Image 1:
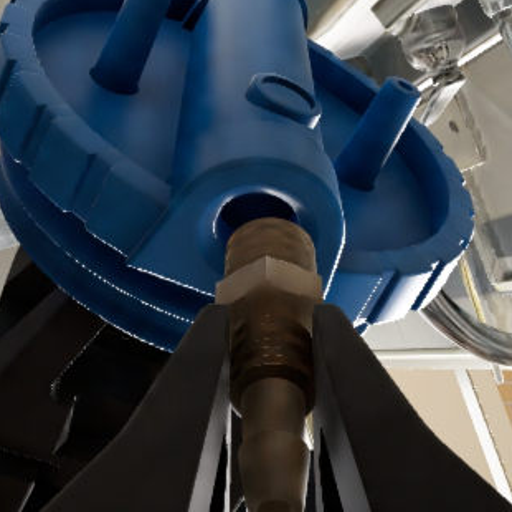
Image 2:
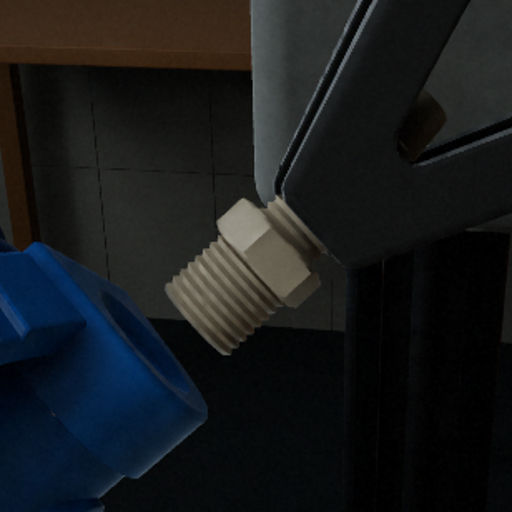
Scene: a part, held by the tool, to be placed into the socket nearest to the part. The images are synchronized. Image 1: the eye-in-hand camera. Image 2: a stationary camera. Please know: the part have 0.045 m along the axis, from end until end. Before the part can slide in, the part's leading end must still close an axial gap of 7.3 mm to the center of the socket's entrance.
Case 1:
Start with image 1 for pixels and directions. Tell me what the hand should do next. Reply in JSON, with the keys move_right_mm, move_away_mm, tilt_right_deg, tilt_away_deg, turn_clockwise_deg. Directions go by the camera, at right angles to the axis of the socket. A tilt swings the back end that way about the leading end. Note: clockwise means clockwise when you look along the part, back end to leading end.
{"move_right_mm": -2.0, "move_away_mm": 2.2, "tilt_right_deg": 1, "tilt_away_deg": -2, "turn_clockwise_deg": 0}
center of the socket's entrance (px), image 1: [256, 236]
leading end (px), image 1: [270, 251]
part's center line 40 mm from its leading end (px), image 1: [274, 476]
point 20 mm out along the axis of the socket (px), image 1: [258, 319]
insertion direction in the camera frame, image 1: [0.01, -0.45, 0.89]
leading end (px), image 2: [194, 322]
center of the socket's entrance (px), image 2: [144, 341]
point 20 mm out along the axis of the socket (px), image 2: [252, 248]
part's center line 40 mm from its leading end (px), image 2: [409, 126]
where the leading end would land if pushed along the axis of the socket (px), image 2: [155, 356]
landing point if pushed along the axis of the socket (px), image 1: [268, 224]

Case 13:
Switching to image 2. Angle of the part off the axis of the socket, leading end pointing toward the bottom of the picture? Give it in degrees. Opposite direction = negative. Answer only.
+2

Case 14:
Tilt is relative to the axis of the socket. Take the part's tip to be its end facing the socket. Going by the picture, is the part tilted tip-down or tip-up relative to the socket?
tip-down
